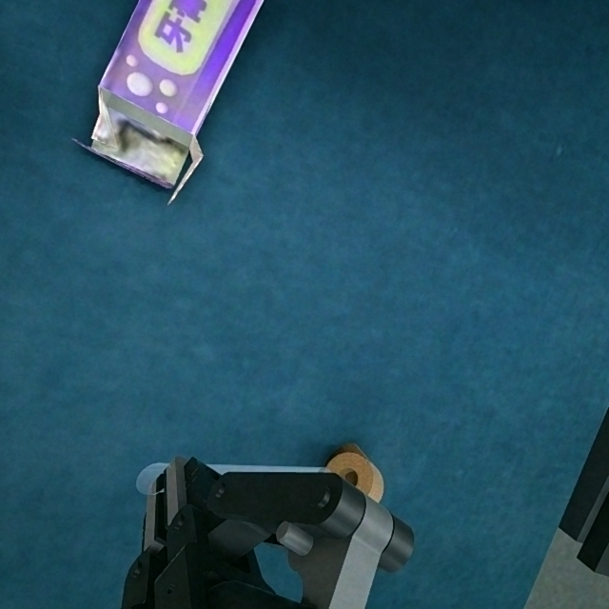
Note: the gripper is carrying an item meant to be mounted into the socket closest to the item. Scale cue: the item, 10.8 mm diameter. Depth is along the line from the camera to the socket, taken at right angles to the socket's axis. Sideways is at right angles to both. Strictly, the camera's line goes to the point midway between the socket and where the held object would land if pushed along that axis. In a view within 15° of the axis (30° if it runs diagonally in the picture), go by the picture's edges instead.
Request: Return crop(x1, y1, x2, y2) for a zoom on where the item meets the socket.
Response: crop(270, 450, 370, 550)
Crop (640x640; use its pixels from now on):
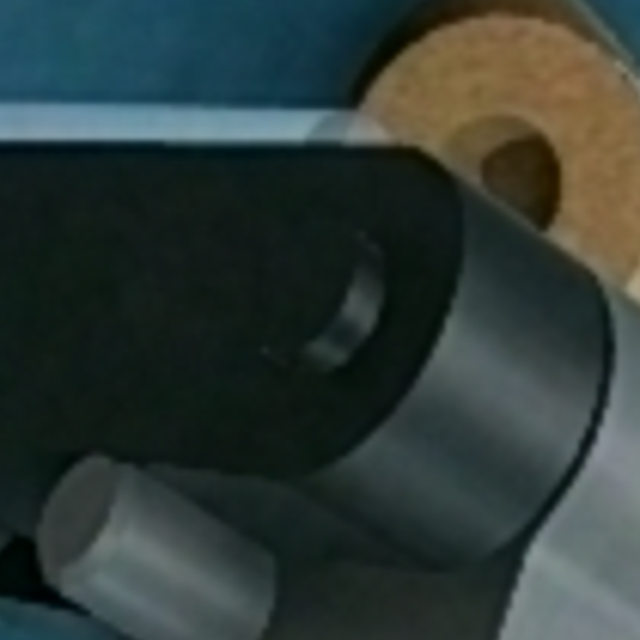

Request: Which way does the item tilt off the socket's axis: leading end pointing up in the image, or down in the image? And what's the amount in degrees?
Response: Unclear from this view: somewhere between 35.0° up and 4.0° down. I'd look again from closer, or from another side.

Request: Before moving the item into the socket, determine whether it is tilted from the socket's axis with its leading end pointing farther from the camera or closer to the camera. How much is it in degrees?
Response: Unclear from this view: probably between 24.0° closer and 14.0° farther. A closer look or another angle would help.

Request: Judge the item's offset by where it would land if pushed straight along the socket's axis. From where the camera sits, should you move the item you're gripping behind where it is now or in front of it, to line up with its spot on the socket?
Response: In front

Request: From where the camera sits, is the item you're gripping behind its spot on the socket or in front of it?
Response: Behind

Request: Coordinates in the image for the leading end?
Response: [346, 165]

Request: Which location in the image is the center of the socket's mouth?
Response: [495, 184]

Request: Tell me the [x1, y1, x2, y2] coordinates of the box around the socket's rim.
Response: [429, 113, 562, 257]

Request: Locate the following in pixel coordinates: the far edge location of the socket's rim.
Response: [438, 150]

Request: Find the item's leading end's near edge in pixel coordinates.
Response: [391, 191]

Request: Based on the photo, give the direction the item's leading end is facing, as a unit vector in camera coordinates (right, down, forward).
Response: [0.38, 0.29, 0.88]

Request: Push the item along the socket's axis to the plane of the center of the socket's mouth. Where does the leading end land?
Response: [365, 176]
